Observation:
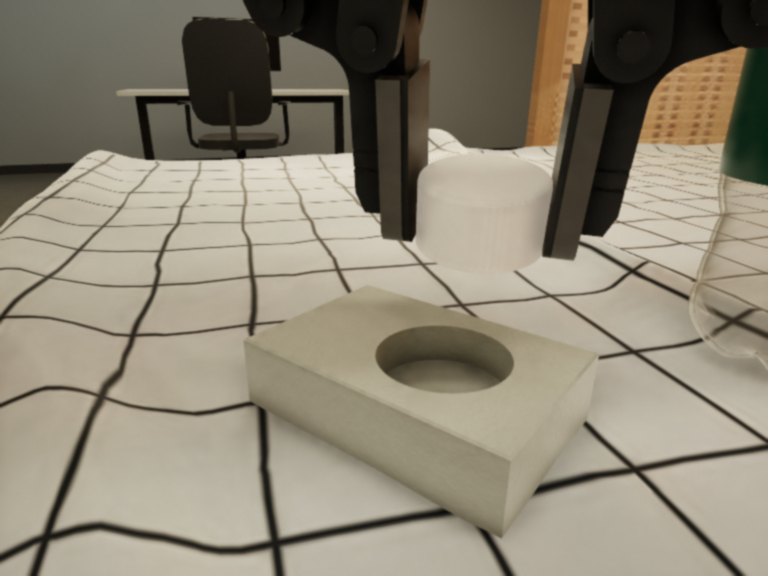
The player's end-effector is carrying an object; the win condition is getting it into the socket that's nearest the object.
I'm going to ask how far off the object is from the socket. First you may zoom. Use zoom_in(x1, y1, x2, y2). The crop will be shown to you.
zoom_in(200, 120, 590, 510)
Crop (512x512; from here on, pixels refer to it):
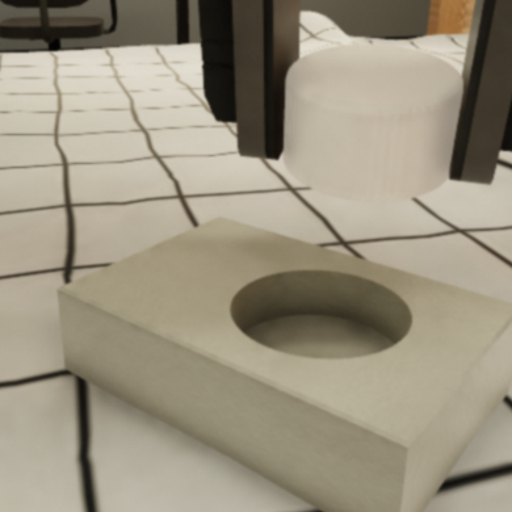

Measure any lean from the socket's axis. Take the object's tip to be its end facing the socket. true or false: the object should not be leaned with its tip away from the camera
true

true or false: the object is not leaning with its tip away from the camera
false

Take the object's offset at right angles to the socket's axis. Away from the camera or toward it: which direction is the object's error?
Away from the camera.

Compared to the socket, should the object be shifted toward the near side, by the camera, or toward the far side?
Toward the near side, 17.0 mm.
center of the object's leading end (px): [366, 157]
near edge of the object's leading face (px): [364, 202]
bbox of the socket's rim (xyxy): [230, 270, 412, 358]
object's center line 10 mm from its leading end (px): [370, 109]
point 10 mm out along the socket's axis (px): [322, 258]
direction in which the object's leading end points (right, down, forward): [0.02, 0.83, 0.56]

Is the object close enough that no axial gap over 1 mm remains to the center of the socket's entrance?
no
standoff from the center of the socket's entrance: 23.6 mm
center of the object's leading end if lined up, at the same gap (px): [326, 184]
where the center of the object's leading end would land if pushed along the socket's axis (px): [357, 271]
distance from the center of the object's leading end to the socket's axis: 18.2 mm
